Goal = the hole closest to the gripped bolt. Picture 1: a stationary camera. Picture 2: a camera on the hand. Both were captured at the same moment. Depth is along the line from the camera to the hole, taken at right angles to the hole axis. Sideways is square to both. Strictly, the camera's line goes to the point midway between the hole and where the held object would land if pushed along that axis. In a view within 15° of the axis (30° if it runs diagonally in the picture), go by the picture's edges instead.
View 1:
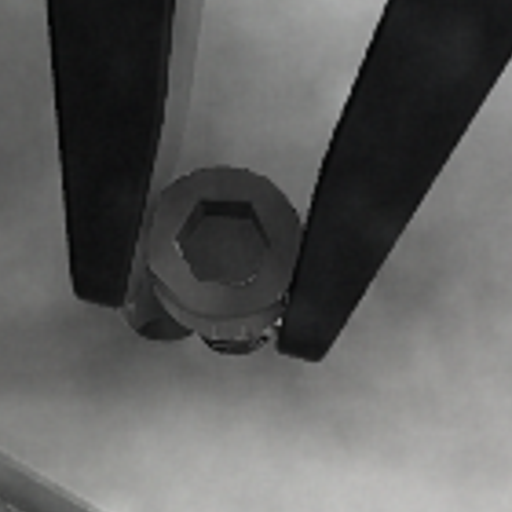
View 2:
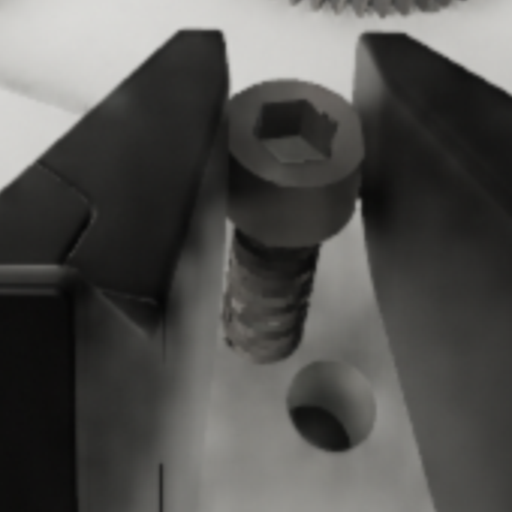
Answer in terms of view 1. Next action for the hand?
Tilt the gripped bolt's rear end 3 deg right and 13 deg to the far side, pivoting on its lower end. Move the gripped bolt 7 mm left and 6 mm to the far side. Then push it straight in.
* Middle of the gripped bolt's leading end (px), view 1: (236, 315)
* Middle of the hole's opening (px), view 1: (165, 299)
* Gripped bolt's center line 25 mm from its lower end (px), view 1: (225, 251)
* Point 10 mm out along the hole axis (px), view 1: (161, 255)
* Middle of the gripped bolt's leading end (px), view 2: (261, 327)
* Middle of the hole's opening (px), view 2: (332, 404)
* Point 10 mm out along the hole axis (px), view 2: (349, 369)
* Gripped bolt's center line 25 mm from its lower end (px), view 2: (290, 155)
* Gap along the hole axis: 9 mm
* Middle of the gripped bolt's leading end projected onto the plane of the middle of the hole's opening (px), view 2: (250, 361)
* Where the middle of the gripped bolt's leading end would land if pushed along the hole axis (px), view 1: (236, 353)
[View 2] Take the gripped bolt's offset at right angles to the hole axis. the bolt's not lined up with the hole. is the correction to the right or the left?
to the right
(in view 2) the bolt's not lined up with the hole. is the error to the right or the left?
to the left
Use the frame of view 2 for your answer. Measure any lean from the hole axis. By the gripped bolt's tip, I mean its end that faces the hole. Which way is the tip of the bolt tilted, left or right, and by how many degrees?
Right, 6 degrees
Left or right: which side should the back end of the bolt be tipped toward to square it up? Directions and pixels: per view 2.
Right
